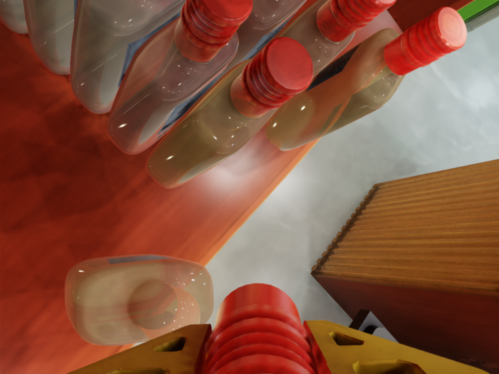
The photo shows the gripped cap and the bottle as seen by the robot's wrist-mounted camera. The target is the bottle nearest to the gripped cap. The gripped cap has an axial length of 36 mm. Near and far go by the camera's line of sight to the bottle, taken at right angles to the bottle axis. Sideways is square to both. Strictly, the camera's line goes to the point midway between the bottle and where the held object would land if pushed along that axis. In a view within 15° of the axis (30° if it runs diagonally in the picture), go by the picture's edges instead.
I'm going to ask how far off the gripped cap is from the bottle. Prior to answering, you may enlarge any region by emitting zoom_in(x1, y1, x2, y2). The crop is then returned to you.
zoom_in(140, 104, 410, 374)
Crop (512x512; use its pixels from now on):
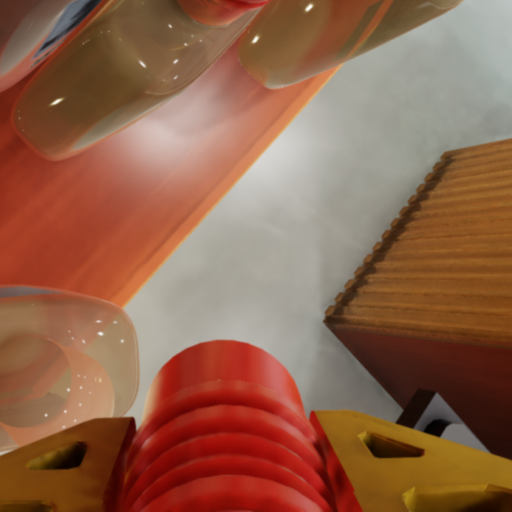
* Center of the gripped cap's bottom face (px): [223, 413]
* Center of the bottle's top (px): [62, 405]
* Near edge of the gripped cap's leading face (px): [158, 369]
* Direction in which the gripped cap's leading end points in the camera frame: [0.00, -0.14, 0.99]
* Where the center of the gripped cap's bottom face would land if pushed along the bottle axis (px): [130, 376]
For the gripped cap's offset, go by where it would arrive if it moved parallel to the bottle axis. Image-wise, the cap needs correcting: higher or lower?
Lower
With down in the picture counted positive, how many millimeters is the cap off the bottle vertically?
-9.5 mm
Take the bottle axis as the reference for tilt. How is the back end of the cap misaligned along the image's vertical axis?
Tilted down
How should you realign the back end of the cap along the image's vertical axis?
Tilt it up
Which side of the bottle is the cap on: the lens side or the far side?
the far side
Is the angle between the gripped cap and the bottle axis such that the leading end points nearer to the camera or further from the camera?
Further
